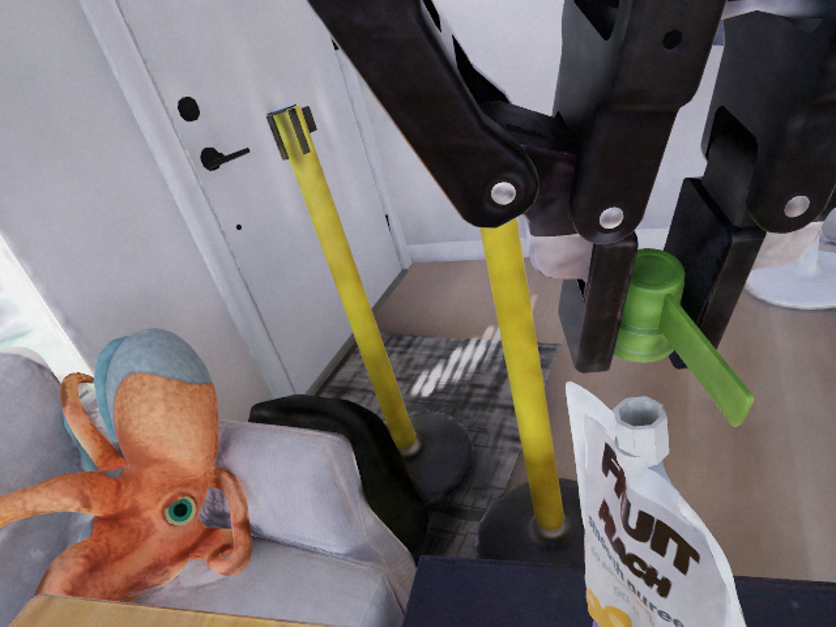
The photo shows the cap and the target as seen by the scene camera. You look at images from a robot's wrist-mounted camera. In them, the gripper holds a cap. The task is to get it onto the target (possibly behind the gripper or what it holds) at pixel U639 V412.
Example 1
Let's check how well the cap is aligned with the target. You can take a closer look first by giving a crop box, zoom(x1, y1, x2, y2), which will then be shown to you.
zoom(480, 220, 750, 490)
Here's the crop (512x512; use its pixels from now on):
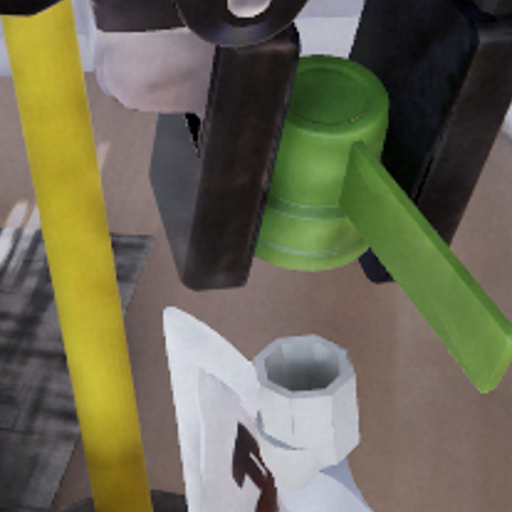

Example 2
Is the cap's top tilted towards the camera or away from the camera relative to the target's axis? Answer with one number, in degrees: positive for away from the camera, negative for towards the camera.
-15

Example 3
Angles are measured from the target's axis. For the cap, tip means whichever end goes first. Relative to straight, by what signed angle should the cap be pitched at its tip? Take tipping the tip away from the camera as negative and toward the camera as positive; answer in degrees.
+15°

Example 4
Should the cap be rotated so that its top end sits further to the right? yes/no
no

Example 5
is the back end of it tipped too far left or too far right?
right

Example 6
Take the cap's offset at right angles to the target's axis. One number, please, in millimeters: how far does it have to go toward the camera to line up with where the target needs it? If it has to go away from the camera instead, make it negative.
+1.3 mm
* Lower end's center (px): (298, 212)
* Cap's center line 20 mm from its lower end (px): (323, 91)
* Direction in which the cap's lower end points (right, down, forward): [0.13, 0.67, 0.73]
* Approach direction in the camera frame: [0.25, 0.83, 0.49]
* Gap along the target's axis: 23.2 mm
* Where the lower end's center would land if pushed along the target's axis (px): (311, 358)
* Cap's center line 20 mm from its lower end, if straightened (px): (285, 65)
